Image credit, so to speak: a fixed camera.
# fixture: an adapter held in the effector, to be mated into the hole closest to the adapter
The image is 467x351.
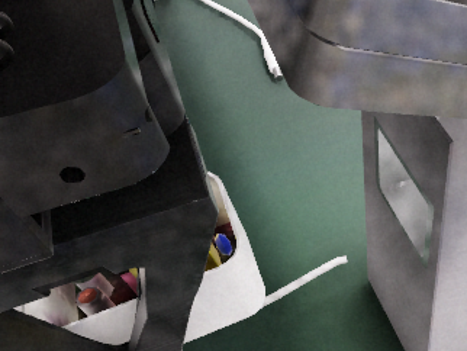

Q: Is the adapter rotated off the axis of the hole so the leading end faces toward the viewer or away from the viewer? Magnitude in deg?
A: toward, 7 degrees
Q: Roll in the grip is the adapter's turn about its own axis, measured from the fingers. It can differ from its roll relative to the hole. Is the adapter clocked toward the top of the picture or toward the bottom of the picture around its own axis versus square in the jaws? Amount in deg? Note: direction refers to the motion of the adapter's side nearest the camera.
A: 0 degrees
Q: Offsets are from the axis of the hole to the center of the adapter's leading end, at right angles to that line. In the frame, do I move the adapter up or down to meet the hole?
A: down
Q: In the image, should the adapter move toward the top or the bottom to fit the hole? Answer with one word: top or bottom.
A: bottom
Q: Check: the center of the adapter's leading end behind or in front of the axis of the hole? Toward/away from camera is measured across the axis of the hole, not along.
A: in front
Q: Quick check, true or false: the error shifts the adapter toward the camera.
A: True
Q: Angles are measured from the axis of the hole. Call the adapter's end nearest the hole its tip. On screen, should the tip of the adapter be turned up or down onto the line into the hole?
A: down
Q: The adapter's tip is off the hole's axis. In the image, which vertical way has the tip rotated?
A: Up
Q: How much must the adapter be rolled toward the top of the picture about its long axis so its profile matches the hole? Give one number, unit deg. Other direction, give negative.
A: 0
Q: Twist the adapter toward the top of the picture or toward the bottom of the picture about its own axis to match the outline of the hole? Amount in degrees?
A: 0 degrees
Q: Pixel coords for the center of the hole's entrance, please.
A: (401, 194)
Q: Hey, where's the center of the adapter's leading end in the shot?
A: (245, 237)
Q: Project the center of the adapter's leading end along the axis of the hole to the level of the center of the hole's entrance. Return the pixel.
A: (407, 188)
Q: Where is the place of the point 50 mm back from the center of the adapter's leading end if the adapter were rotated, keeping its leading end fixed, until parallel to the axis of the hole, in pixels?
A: (29, 302)
